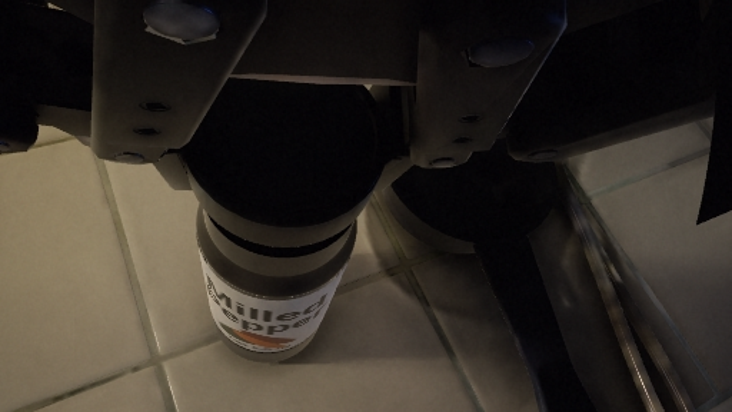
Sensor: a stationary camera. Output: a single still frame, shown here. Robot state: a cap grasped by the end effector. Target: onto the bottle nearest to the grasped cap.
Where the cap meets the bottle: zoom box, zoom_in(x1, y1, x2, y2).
zoom_in(180, 40, 480, 340)
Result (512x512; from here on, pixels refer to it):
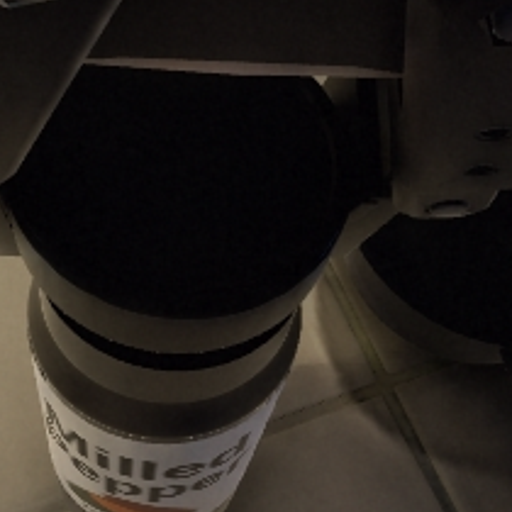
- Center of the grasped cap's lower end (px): [178, 204]
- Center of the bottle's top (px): [176, 244]
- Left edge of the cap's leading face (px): [13, 182]
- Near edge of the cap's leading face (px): [160, 353]
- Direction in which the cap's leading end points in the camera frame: [-0.20, 0.40, 0.89]
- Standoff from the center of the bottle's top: 6.9 mm
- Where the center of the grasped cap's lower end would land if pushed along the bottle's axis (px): [175, 229]
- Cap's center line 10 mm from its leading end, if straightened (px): [183, 162]
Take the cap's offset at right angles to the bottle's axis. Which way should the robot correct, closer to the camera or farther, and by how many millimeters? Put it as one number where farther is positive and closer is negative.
-2.5 mm
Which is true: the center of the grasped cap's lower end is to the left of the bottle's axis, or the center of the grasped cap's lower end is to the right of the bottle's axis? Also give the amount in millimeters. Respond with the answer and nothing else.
Left, 0.4 mm
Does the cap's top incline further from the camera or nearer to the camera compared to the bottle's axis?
Nearer
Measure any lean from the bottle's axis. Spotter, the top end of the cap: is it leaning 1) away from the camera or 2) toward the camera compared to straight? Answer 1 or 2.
2
